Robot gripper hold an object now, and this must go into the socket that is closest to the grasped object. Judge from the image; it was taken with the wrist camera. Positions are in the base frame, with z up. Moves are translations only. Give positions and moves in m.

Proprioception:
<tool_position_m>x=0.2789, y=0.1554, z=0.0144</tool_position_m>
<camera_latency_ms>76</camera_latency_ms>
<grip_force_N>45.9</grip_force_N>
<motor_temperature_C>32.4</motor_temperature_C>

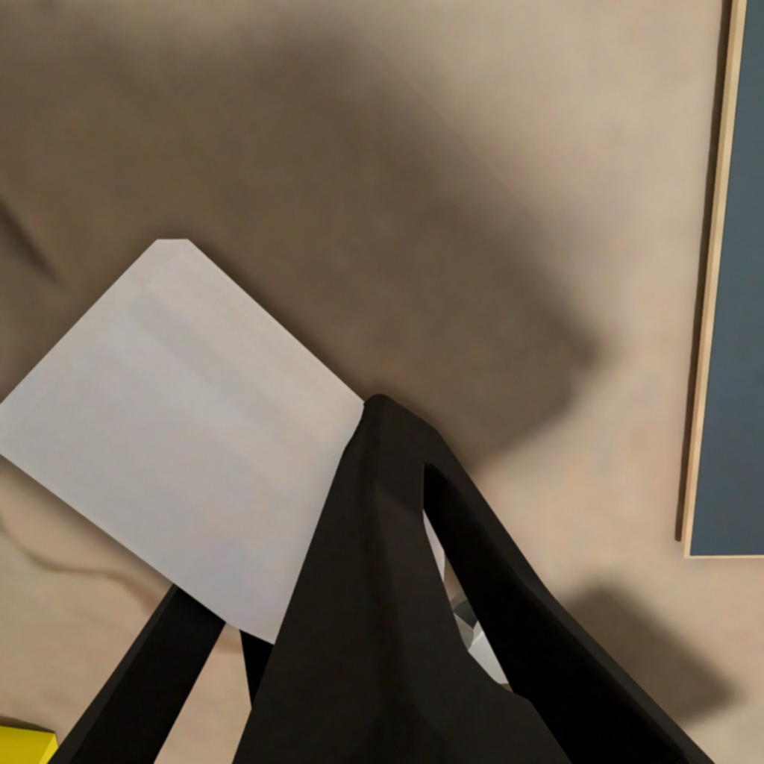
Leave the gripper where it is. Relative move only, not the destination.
x=0.0000, y=0.0000, z=0.0000
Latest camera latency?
76 ms
